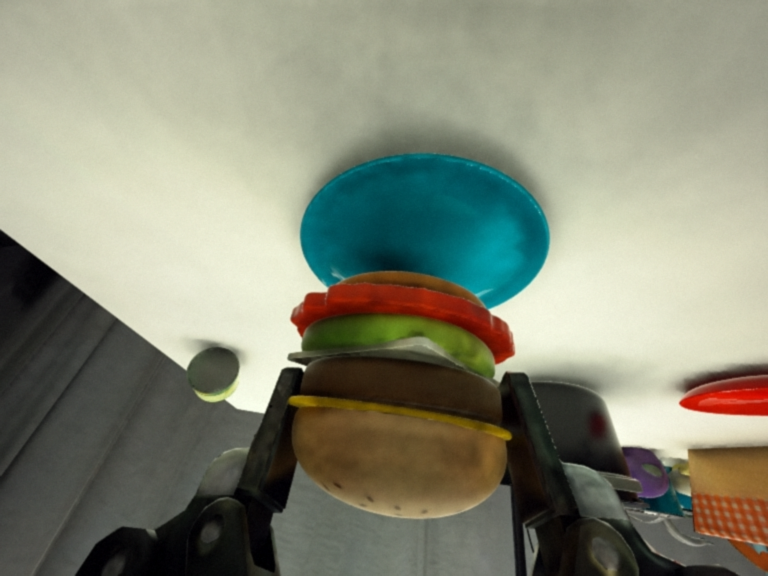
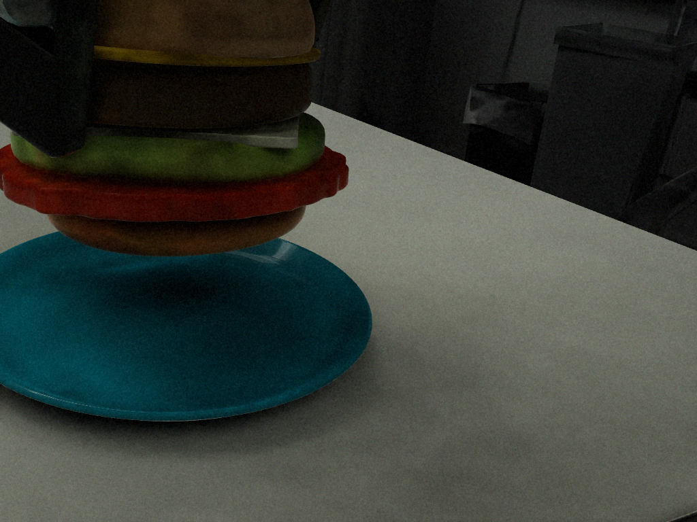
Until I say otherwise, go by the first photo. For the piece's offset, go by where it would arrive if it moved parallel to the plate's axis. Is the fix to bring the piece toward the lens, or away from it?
Toward the lens, 4.2 mm.
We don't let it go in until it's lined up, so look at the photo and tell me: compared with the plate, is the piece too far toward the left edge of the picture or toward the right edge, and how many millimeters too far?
Toward the left edge, 4.6 mm
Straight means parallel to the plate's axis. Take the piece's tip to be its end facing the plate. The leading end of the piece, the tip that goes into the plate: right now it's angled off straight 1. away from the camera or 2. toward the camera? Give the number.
2
